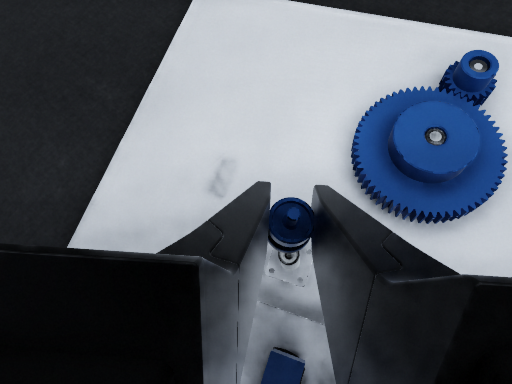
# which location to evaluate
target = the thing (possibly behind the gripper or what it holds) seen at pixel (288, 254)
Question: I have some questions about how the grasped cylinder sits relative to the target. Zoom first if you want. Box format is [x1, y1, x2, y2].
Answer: [220, 180, 320, 280]
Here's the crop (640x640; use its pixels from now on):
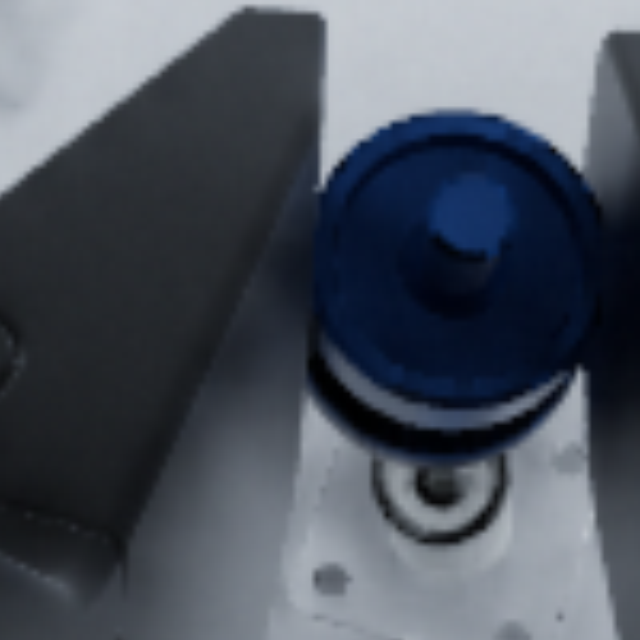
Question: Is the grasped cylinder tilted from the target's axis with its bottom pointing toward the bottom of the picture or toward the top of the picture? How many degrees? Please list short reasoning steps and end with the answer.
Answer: Bottom at (433,323)
20 mm back along its center line: (468,227)
If it were straight, that would be at (412,200)
The difference has a component of 27.4 px toward the bottom of the picture
At about 23.25 px/mm, that's 27.4 / 23.25 = 1.2 mm
Its upper end leans asin(1.2 / 20) = 3° that way, so its bottom points toward the top of the picture
Answer: Up, 3 deg
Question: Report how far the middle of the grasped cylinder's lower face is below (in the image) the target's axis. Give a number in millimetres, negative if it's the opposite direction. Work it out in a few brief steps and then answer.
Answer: Bottom at (433,323), target at (439,473)
Gap along the axis ≈ 29.7 mm
Pushed straight on, it lands at (455,446)
Its miss has a component of 26.7 px toward the top of the picture
Scale that way ≈ 16.44 px/mm
Offset = 26.7 / 16.44 = 1.6 mm
Answer: -1.6
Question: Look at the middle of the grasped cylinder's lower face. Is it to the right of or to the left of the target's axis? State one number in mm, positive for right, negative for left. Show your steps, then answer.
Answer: Bottom at (433,323), target at (439,473)
Gap along the axis ≈ 29.7 mm
Pushed straight on, it lands at (455,446)
Its miss has a component of 16.7 px right
Scale that way ≈ 16.6 px/mm
Offset = 16.7 / 16.6 = 1.0 mm
Answer: +1.0
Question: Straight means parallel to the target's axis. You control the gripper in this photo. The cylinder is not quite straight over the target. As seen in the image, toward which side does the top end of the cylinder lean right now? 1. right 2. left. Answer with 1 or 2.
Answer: 1
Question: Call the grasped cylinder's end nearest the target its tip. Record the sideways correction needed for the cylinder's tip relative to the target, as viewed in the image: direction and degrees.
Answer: Right, 6°
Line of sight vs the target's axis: 11 deg
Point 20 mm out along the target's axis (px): (423,400)
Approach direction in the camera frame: [0.12, 0.35, 0.93]
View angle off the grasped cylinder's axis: 12 deg
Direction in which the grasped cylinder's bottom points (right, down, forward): [0.01, 0.29, 0.96]
